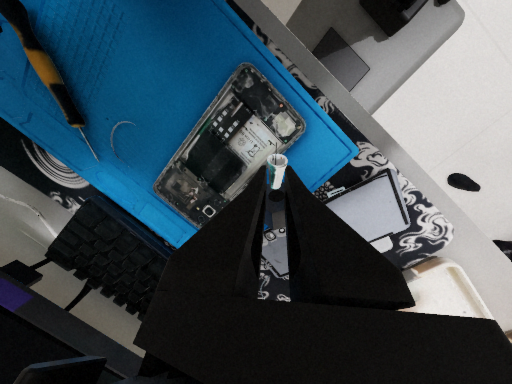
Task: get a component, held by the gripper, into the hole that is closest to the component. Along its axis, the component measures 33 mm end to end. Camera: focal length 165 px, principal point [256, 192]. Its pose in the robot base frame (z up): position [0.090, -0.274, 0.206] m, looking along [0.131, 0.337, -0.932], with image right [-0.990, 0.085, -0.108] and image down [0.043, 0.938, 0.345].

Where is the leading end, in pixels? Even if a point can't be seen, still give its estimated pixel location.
[275, 185]
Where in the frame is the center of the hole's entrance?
[276, 195]
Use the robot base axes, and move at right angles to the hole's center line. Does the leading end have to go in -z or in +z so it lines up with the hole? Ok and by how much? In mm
-z, 5.3 mm
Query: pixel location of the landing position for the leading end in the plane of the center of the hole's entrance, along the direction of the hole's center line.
[275, 201]
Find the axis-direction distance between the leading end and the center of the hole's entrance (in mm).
17.7 mm
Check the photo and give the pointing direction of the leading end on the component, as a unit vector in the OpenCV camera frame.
[0.03, 0.64, 0.76]
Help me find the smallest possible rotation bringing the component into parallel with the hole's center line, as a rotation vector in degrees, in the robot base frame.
[1, 3, 5]
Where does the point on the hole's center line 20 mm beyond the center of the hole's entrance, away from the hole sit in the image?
[275, 176]
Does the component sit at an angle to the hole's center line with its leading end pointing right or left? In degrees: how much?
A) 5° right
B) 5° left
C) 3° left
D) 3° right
B
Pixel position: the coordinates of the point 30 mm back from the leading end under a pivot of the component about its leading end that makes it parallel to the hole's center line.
[272, 147]
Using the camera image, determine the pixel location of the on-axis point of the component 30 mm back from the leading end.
[278, 147]
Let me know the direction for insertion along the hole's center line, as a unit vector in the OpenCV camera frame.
[0.13, 0.66, 0.74]
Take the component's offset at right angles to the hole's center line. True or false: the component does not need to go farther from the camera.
False
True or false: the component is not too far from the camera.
True
